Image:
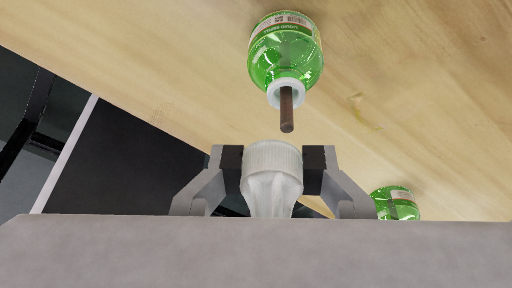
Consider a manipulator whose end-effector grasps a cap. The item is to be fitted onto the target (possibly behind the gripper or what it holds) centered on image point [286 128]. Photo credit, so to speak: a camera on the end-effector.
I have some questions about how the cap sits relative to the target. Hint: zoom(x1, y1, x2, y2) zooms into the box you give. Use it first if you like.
zoom(220, 110, 330, 220)
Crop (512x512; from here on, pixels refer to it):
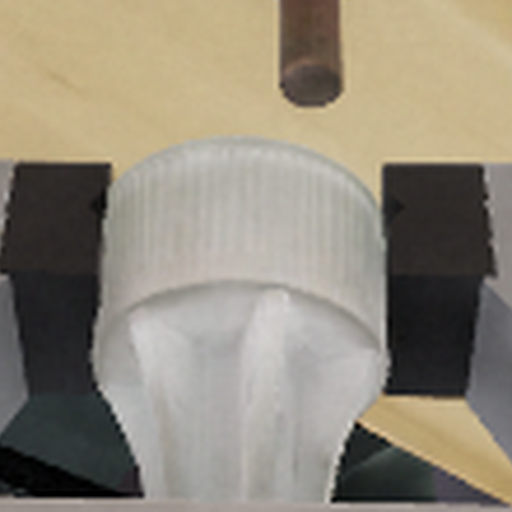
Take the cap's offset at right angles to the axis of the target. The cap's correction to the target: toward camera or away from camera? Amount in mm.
Toward camera, 1.5 mm.
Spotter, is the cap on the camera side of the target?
No
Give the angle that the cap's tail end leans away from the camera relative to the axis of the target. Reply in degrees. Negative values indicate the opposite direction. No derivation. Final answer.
-0.5
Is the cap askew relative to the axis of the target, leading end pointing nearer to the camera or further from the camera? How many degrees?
0.5 deg further
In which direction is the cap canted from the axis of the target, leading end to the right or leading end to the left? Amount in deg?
0.2 deg right
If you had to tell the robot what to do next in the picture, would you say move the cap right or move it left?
I'd say move it right.
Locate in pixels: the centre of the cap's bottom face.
[240, 229]
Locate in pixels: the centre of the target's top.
[311, 88]
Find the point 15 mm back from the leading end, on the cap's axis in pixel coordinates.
[238, 352]
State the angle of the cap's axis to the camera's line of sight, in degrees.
50.7
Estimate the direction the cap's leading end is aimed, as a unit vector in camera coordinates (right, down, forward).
[0.04, -0.75, 0.67]
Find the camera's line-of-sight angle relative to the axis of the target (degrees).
46.3
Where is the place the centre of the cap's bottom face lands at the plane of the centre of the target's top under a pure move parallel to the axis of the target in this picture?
[242, 98]
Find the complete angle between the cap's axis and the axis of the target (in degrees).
0.6
